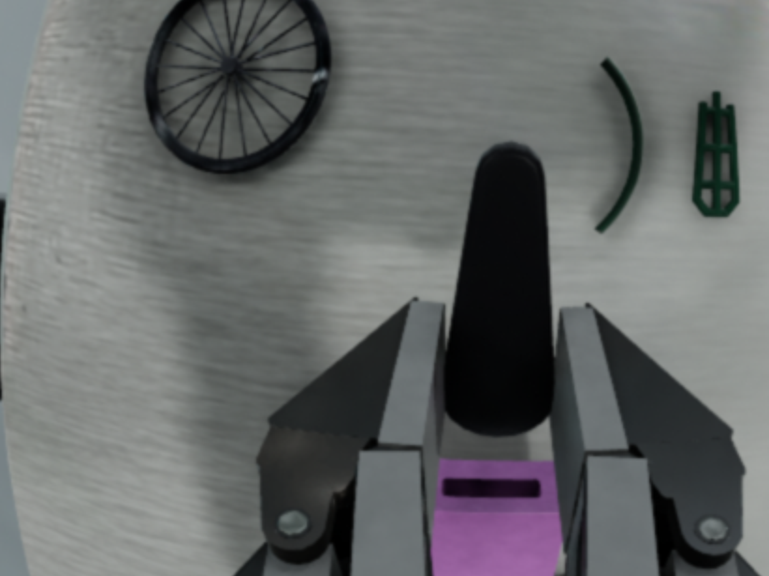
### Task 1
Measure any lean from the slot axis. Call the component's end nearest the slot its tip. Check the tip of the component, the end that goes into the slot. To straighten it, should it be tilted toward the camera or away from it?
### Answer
Toward the camera

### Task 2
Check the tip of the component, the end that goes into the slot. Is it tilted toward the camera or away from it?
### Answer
Away from it

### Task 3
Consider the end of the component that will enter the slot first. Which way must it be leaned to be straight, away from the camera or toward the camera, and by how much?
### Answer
Toward the camera, 4°

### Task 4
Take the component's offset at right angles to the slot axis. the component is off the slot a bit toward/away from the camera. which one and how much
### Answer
toward, 7.9 mm

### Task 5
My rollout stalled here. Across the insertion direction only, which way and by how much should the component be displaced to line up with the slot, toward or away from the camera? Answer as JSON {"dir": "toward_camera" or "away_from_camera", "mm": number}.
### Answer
{"dir": "away_from_camera", "mm": 7.9}
